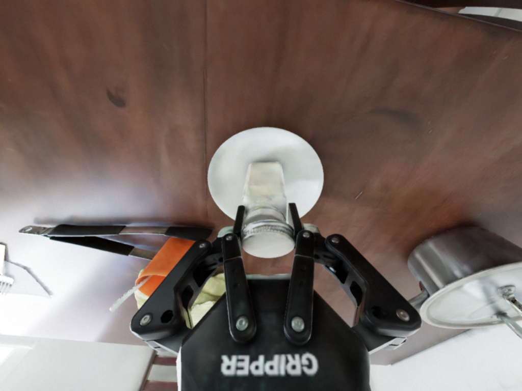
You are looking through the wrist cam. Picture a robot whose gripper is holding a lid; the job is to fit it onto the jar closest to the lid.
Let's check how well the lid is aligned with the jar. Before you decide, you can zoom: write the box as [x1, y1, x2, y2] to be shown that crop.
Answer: [220, 190, 320, 290]
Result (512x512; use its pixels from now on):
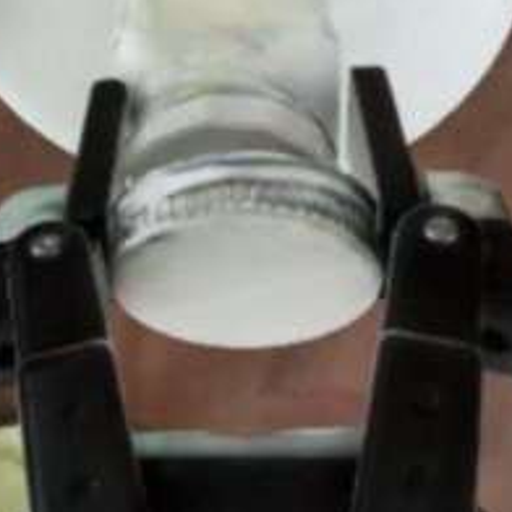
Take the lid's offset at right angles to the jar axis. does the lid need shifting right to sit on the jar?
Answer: no
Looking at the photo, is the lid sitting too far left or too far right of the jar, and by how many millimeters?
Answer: Too far right, 2.7 mm
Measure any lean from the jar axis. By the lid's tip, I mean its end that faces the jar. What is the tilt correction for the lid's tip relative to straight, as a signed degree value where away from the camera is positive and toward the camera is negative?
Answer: +10.5°
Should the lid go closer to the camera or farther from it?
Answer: Farther
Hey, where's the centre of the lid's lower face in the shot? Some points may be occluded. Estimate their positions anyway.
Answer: (244, 231)
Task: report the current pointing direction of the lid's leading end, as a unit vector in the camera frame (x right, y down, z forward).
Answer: [0.02, -0.71, 0.71]
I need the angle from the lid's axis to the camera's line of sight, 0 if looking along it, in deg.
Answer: 57.8°
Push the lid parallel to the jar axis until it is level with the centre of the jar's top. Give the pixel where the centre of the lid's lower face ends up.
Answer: (244, 199)
